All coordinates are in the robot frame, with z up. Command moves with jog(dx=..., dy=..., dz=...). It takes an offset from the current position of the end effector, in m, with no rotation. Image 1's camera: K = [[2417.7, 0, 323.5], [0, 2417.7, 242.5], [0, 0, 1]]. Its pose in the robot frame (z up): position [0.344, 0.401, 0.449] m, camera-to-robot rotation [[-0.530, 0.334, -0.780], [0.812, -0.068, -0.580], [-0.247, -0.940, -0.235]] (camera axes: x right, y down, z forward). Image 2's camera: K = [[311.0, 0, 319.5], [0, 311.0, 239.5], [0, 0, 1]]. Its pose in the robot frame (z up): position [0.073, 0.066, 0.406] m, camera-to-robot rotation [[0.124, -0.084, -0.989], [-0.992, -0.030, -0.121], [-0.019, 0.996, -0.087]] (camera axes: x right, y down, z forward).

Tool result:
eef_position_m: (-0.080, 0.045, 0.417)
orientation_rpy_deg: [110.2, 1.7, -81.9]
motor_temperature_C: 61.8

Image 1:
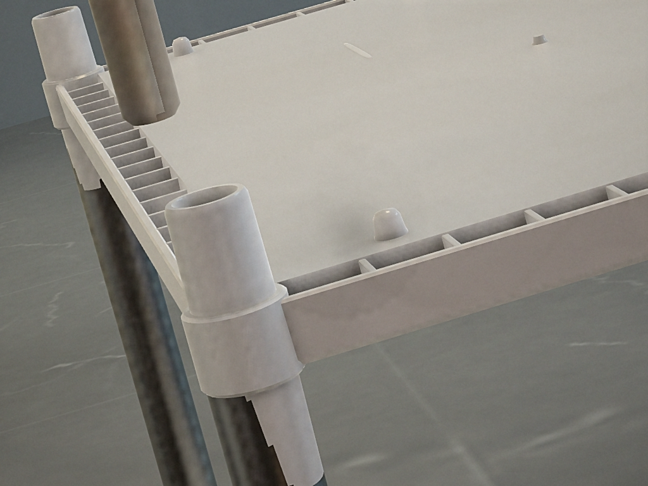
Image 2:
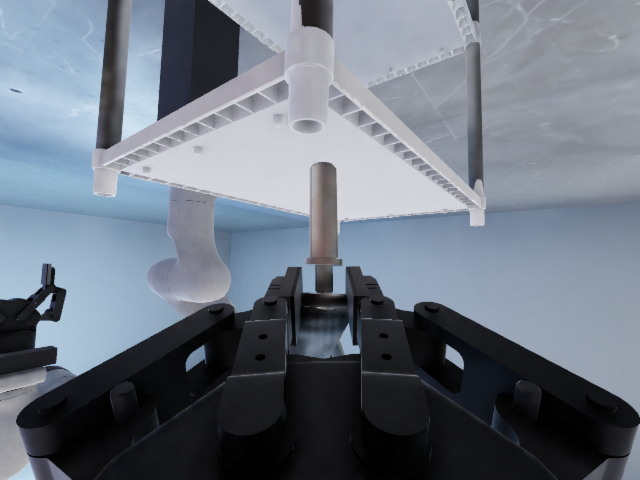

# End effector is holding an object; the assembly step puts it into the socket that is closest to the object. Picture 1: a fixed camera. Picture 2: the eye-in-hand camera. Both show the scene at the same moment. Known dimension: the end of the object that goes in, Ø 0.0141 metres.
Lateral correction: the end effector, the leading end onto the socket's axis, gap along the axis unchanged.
jog(dx=-0.001, dy=0.008, dz=0.000)

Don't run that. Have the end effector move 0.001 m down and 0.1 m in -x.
jog(dx=-0.100, dy=0.000, dz=-0.001)
